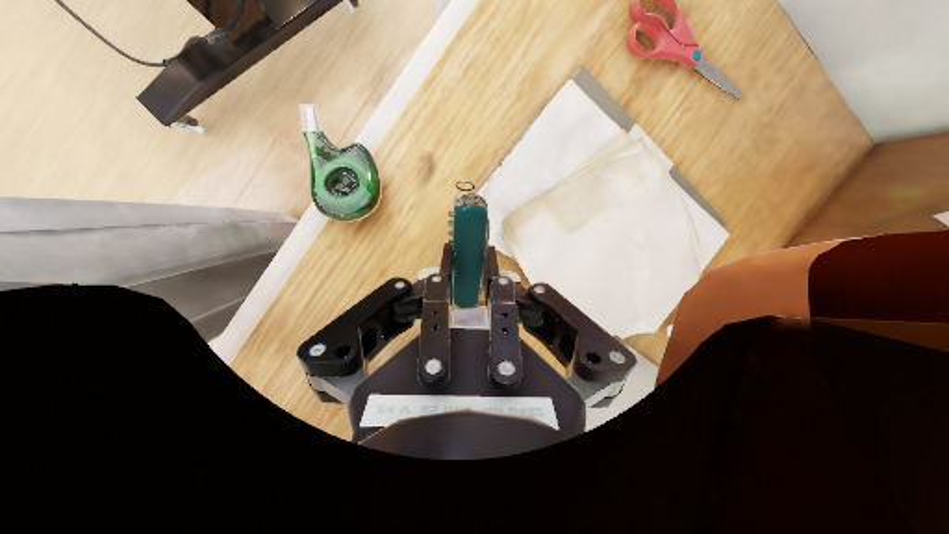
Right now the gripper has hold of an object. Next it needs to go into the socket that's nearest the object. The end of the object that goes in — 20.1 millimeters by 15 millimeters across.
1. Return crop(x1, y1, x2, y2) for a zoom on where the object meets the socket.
crop(350, 170, 540, 360)
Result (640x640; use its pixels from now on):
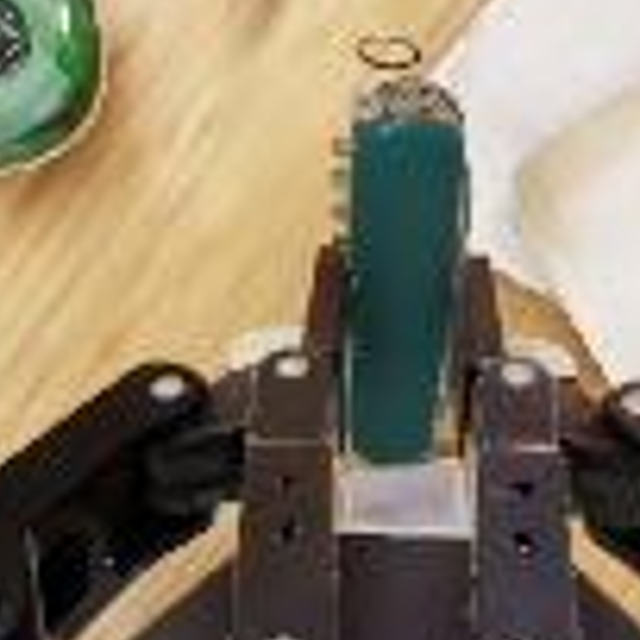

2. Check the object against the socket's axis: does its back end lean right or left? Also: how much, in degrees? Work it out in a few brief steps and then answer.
Leading end at (390, 446)
50 mm back along its center line: (397, 282)
If it were straight, that would be at (390, 282)
The difference has a component of 6.7 px right
At about 5.18 px/mm, that's 6.7 / 5.18 = 1.3 mm
Its back end leans asin(1.3 / 50) = 1° that way, so its leading end points left
Answer: Right, 1°

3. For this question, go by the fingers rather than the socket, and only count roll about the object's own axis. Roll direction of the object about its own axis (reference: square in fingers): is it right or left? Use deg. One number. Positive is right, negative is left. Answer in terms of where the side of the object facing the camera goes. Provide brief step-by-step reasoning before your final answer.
Across its leading end, its midline runs from (367, 445) to (413, 447)
Square in the fingers, that would run from (367, 445) to (413, 446)
So it's rolled about 1° left
Answer: -1

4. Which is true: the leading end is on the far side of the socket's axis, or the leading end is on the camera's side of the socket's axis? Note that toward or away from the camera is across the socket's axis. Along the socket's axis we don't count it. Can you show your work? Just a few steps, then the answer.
Leading end at (390, 446), socket at (407, 505)
Gap along the axis ≈ 6.1 mm
Pushed straight in, it lands at (390, 462)
Its miss has a component of 43.1 px away from the camera
Scale that way ≈ 3.55 px/mm
Offset = 43.1 / 3.55 = 12.1 mm
Answer: Far side

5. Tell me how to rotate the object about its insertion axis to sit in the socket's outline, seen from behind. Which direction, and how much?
Counterclockwise, 12 degrees

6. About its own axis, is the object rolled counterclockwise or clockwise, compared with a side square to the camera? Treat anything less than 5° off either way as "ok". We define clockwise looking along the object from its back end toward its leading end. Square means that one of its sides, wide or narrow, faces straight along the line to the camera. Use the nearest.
ok
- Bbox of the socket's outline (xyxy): [345, 462, 473, 552]
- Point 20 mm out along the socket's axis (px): (409, 449)
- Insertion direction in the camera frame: [-0.02, 0.72, 0.70]
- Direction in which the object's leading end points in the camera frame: [-0.05, 0.72, 0.70]
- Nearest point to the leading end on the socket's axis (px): (408, 489)
